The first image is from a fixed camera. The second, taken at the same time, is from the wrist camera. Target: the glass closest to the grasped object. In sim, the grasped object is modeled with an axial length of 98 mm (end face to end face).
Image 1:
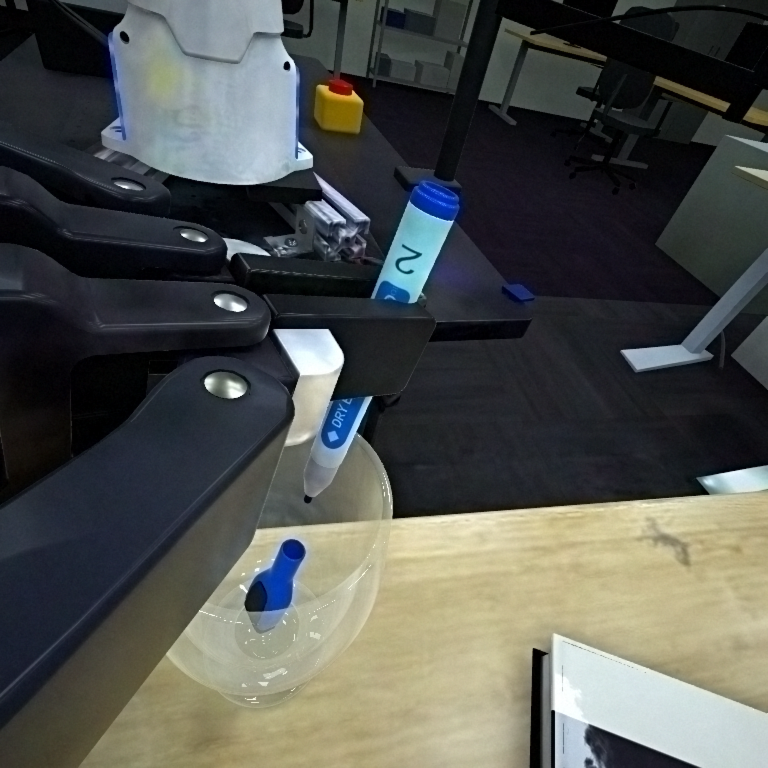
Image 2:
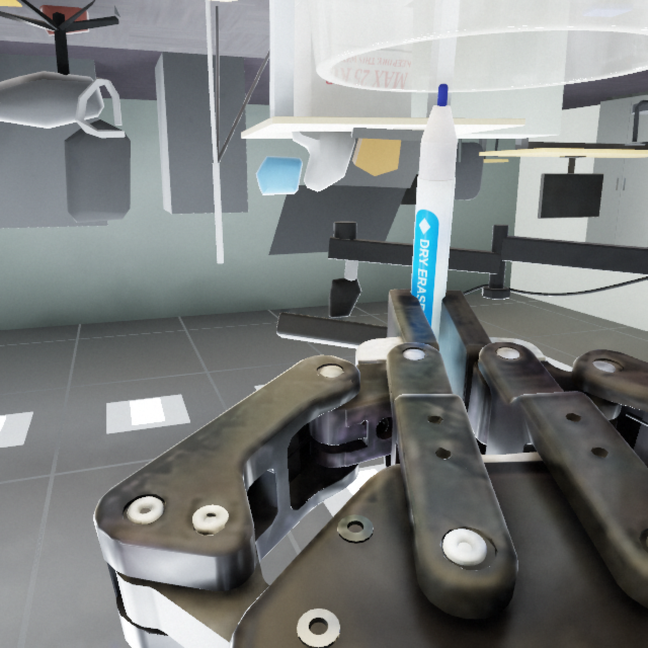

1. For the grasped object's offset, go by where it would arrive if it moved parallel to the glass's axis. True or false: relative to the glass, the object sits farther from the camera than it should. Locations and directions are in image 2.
True
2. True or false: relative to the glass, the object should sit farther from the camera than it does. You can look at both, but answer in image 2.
False
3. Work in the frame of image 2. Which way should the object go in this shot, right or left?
It should go right.
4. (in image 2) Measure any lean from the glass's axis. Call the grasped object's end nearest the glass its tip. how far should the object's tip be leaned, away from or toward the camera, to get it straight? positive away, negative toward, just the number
+11°
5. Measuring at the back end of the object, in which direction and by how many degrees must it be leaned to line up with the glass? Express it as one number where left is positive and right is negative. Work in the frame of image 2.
-3°
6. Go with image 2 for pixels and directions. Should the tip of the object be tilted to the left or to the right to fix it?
The tip should be tilted to the left.
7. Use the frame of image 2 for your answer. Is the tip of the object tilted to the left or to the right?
The tip is tilted to the right.
